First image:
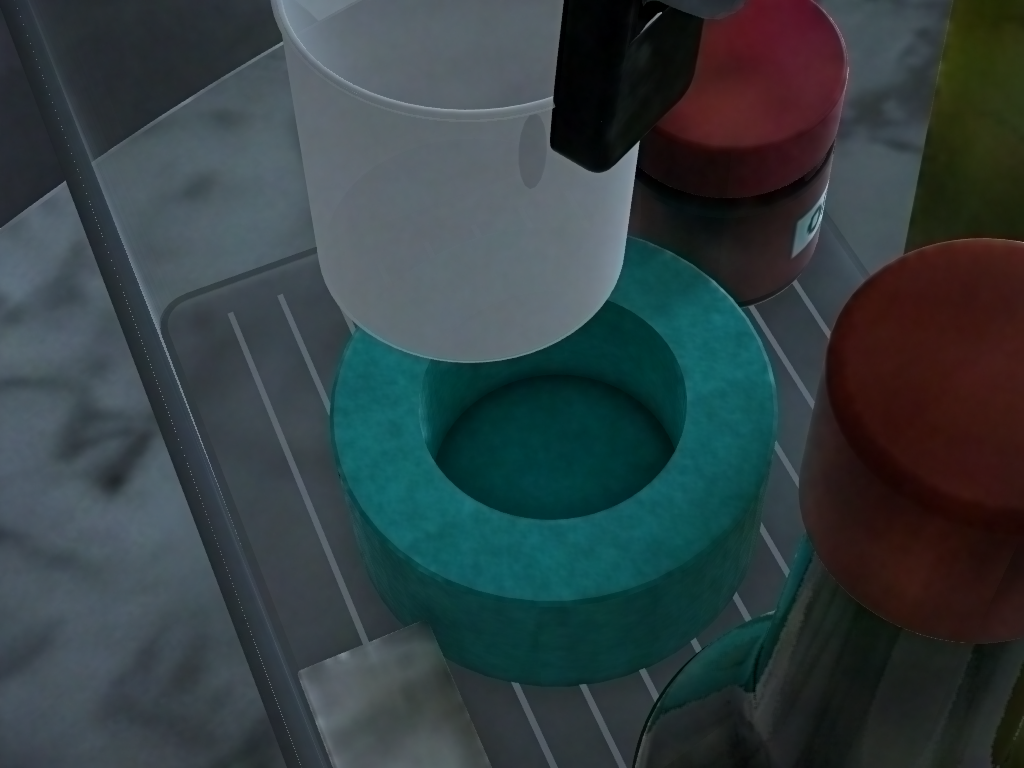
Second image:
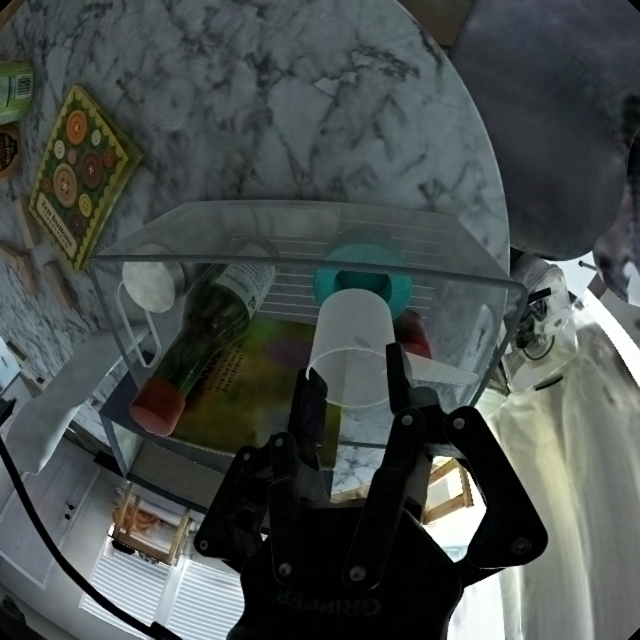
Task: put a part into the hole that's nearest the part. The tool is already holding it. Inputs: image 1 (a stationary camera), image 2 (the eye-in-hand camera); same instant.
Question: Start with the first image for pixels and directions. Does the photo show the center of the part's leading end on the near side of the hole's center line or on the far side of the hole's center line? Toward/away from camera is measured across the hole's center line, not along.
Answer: Near side
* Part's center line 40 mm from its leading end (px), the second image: (353, 367)
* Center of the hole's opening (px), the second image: (362, 289)
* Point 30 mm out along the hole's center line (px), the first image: (548, 301)
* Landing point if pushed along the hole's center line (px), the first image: (493, 446)
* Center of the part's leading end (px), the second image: (355, 317)
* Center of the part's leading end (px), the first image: (471, 244)
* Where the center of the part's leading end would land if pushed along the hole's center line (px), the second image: (358, 274)
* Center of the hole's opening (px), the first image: (552, 400)
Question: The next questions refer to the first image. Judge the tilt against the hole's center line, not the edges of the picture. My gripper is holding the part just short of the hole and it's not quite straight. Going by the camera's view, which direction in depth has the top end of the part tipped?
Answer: Away from the camera
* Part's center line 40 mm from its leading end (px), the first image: (469, 32)
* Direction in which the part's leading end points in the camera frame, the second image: [0.11, -0.64, 0.76]
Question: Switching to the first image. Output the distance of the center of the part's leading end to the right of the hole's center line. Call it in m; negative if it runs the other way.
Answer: -0.0109
